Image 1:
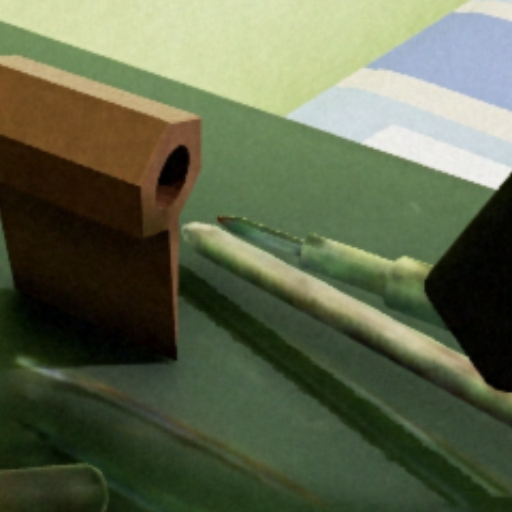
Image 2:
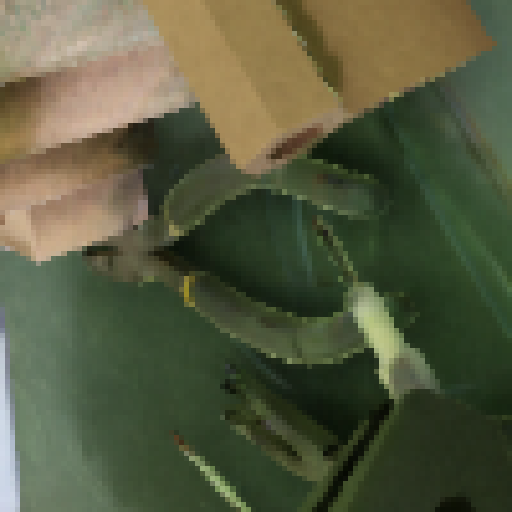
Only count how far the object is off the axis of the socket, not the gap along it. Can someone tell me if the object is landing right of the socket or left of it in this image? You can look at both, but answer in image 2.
It's landing left of it.
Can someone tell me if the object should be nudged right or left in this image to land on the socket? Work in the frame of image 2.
It should be nudged right.
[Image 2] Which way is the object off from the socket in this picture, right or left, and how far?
Left, 3.0 mm
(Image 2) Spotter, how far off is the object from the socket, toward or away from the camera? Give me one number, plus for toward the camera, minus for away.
-4.3 mm
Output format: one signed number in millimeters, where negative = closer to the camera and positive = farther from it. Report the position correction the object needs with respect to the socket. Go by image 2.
-4.3
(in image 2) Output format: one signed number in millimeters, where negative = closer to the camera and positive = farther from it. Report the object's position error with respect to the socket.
4.3
